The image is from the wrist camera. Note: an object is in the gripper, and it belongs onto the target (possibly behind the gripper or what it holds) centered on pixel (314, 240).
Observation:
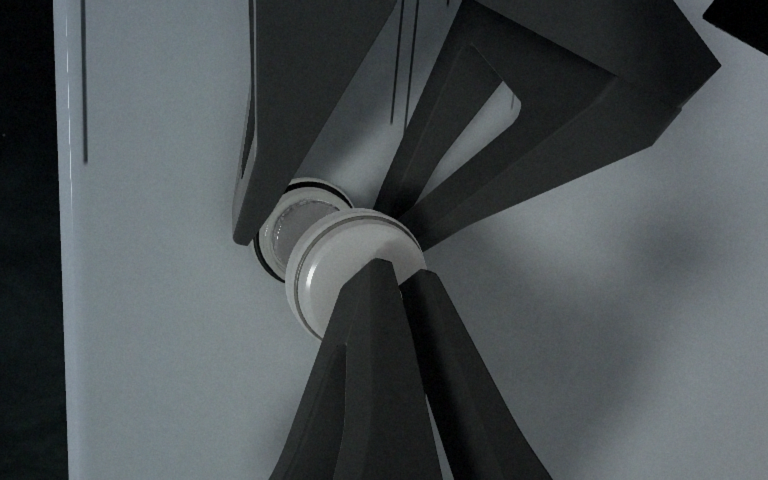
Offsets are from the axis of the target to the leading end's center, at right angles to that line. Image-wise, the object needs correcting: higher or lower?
Higher
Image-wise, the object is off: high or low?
Low
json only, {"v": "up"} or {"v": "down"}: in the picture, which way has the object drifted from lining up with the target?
{"v": "down"}
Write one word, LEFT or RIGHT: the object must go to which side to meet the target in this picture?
LEFT
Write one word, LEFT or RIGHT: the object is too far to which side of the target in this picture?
RIGHT
